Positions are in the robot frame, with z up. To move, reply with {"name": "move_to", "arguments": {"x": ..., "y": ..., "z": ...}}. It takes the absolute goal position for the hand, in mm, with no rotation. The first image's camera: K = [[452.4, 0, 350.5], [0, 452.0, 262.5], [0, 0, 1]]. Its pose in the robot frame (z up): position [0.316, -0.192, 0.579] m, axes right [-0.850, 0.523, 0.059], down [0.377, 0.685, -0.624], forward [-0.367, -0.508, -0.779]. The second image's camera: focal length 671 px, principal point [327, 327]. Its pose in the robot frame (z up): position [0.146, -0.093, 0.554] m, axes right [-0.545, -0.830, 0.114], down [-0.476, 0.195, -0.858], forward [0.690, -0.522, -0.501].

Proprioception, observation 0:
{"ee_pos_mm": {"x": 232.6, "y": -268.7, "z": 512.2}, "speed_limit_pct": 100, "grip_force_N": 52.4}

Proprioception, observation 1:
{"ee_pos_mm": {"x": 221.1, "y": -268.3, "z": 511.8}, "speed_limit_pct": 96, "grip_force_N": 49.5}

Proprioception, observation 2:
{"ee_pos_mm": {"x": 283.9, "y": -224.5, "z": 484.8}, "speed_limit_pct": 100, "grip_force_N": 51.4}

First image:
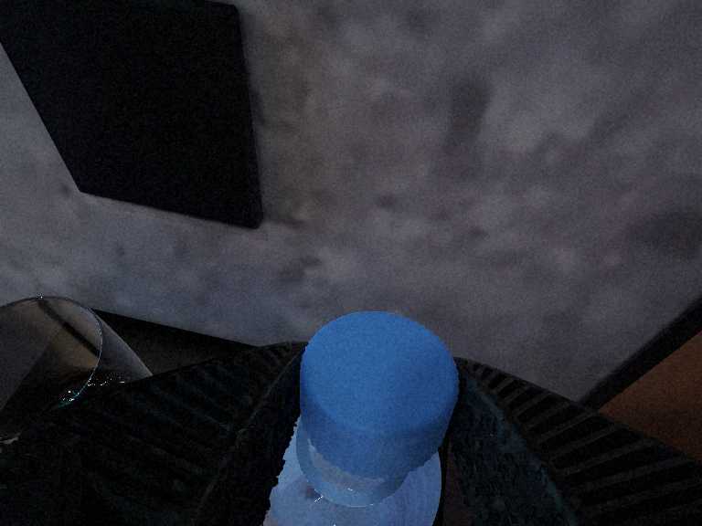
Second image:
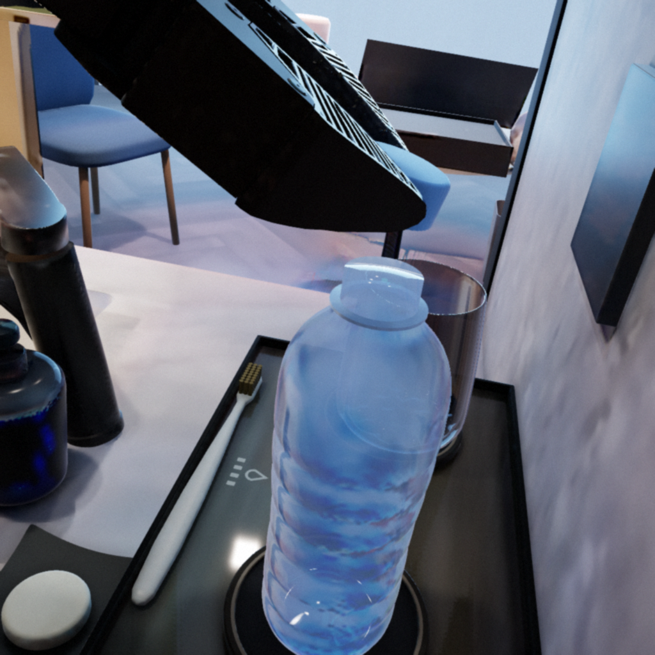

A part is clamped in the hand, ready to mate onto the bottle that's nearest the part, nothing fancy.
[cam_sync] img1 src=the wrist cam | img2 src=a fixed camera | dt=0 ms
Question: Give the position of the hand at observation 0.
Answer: {"x": 232.6, "y": -268.7, "z": 512.2}
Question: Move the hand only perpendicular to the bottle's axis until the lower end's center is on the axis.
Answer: {"name": "move_to", "arguments": {"x": 283.3, "y": -228.3, "z": 484.8}}
